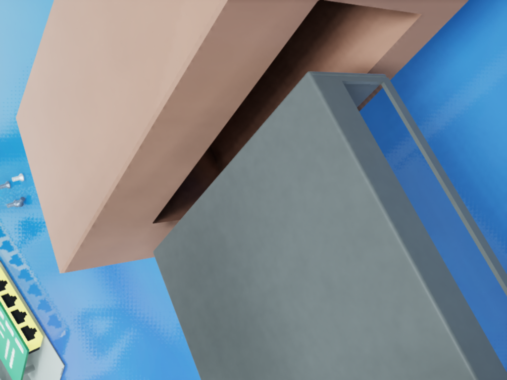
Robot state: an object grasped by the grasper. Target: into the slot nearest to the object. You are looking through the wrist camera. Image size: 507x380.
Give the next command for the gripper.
Move the object 6.7 mm right and 4.0 mm towards the camera. Then push it straight in.
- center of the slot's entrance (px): (267, 133)
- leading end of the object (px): (253, 174)
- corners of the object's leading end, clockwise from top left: (307, 70), (385, 73), (219, 239), (151, 251)
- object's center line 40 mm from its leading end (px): (331, 342)
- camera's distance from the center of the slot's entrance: 13.2 cm
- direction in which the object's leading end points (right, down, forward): [-0.39, -0.85, 0.35]
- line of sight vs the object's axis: 68°
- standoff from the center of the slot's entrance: 5.6 mm
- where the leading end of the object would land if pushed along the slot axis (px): (244, 153)
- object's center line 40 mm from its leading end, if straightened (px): (328, 343)
